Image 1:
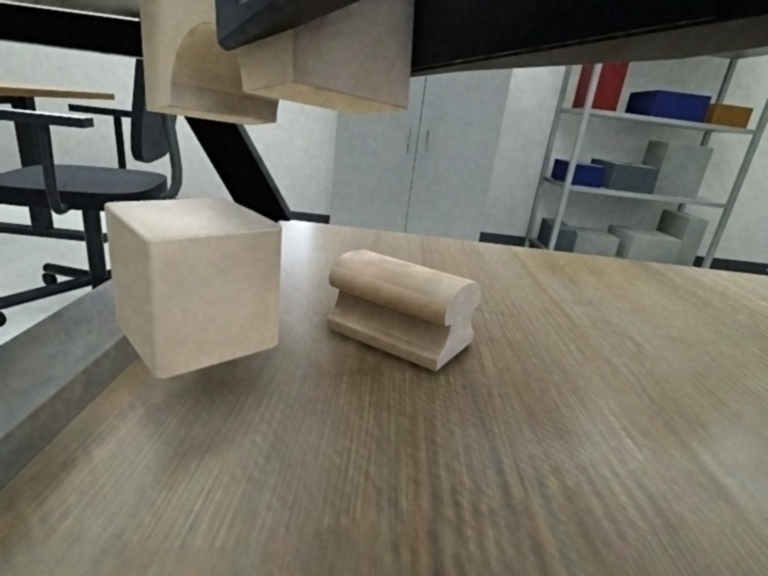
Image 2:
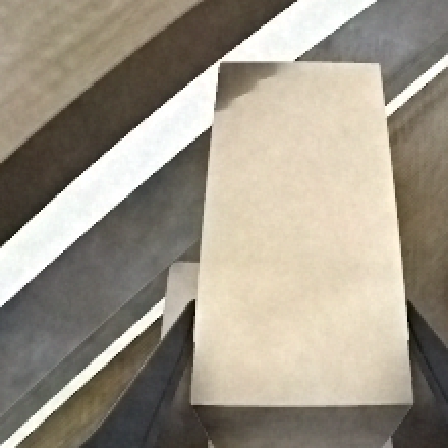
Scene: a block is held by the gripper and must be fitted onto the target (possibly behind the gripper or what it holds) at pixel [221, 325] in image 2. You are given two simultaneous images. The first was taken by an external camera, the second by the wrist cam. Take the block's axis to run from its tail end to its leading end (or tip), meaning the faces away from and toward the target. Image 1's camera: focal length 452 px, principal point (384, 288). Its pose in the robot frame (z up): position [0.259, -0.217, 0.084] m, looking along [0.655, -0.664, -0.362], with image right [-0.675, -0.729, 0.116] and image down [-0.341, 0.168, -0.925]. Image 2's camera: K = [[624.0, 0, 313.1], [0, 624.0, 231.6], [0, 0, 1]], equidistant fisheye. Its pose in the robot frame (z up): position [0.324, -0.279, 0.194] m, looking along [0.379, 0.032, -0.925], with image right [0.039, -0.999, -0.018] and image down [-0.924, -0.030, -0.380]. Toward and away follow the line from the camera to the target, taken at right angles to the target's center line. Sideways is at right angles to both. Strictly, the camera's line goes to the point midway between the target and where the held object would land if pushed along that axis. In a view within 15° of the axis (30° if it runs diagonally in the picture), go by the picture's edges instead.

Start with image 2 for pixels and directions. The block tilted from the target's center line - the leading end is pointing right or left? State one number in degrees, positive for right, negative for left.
-6
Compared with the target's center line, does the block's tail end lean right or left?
Right
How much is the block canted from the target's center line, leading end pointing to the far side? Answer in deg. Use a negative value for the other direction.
-7
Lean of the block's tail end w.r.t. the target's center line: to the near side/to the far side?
Far side
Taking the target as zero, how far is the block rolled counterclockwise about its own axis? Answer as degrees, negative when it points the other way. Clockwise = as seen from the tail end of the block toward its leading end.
3
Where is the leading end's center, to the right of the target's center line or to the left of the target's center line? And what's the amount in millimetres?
17.3 mm right
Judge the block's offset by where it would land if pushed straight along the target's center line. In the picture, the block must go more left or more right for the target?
More left
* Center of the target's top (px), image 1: (194, 214)
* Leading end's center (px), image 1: (264, 110)
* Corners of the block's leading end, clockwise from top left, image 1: (146, 110), (292, 82), (409, 110), (249, 125)
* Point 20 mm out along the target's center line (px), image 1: (190, 115)
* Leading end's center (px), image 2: (297, 288)
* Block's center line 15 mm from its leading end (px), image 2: (298, 249)
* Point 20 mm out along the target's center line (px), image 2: (205, 301)
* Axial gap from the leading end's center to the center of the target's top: 22.3 mm
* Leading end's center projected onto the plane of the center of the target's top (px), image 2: (301, 317)
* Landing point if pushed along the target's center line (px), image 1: (262, 207)
